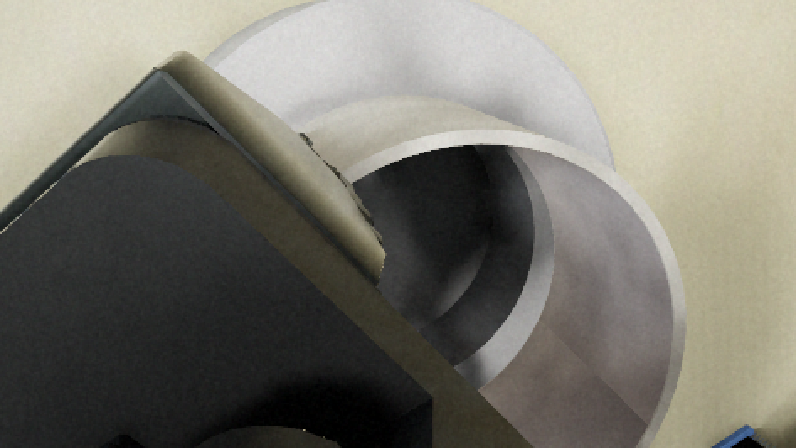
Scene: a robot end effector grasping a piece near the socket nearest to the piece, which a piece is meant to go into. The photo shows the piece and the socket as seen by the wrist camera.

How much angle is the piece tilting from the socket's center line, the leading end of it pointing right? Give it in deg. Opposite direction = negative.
4

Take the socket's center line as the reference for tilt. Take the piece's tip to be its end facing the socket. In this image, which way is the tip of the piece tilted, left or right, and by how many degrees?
Right, 4 degrees

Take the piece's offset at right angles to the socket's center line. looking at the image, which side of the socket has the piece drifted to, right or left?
left

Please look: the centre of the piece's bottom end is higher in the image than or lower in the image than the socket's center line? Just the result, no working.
Higher

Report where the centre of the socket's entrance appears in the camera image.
(404, 252)

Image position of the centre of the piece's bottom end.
(400, 272)

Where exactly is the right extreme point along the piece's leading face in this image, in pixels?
(562, 258)

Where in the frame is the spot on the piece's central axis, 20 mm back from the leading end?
(423, 306)

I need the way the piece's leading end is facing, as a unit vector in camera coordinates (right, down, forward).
[-0.24, -0.25, 0.94]

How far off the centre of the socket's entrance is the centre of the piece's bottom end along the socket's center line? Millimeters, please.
32.6 mm

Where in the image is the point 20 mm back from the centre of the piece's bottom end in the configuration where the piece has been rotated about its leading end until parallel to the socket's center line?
(430, 305)

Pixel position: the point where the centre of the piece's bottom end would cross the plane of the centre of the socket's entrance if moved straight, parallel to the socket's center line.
(364, 233)
